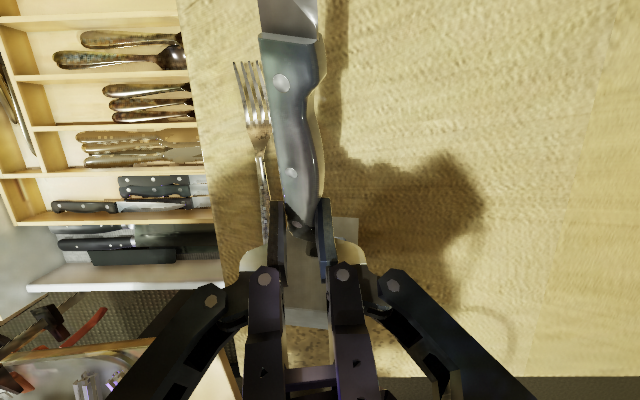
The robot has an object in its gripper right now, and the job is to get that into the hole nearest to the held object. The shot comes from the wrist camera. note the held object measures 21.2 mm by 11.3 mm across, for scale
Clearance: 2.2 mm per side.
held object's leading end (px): (307, 234)
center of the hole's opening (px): (326, 246)
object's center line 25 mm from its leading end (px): (305, 208)
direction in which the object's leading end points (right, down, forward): [0.00, 0.64, 0.77]
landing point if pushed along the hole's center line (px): (309, 244)
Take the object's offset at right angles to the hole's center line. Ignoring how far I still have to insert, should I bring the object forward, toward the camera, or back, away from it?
I should bring it forward.
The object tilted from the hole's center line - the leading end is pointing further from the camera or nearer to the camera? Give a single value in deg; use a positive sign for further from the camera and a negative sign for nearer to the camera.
-0.5
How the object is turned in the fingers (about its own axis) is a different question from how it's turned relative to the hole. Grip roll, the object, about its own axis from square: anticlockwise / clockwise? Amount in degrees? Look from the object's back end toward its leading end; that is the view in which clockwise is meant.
24.8 degrees clockwise
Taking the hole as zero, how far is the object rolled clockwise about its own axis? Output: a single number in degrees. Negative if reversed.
12.4
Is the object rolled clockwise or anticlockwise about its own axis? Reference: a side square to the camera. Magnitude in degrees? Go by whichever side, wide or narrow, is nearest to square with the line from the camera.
24.7 degrees clockwise
